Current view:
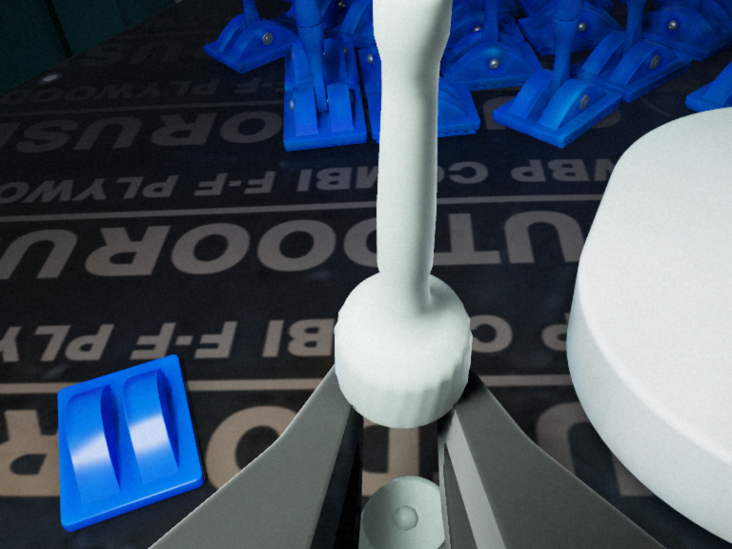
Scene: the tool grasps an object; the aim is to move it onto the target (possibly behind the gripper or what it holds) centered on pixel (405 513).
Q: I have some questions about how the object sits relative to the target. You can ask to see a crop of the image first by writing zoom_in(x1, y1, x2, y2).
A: zoom_in(200, 119, 630, 549)
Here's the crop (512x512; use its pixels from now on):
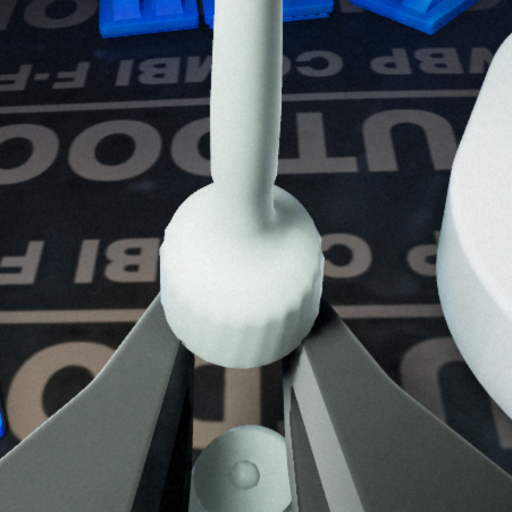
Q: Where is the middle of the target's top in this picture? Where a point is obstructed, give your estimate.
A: x=244, y=469
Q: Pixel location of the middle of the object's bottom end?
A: x=240, y=293
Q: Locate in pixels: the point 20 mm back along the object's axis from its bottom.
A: x=242, y=204
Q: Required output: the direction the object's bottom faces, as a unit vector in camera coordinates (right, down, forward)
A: [0.03, 0.53, 0.85]
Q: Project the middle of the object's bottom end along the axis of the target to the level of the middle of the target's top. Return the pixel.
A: x=248, y=418
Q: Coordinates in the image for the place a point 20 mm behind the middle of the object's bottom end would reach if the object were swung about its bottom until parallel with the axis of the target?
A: x=231, y=161
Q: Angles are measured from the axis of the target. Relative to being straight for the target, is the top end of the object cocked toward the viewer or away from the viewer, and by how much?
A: Toward the viewer, 16°
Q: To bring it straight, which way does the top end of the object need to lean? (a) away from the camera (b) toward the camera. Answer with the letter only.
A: a
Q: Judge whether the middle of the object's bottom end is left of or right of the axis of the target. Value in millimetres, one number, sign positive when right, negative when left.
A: 1.1
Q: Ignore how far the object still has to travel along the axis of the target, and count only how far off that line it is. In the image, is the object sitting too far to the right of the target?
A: Yes
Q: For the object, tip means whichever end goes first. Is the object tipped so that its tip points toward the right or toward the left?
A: Its tip points toward the left.
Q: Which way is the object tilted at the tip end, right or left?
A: Left
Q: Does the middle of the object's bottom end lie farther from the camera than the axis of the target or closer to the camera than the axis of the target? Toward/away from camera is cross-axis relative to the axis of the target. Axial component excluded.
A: farther
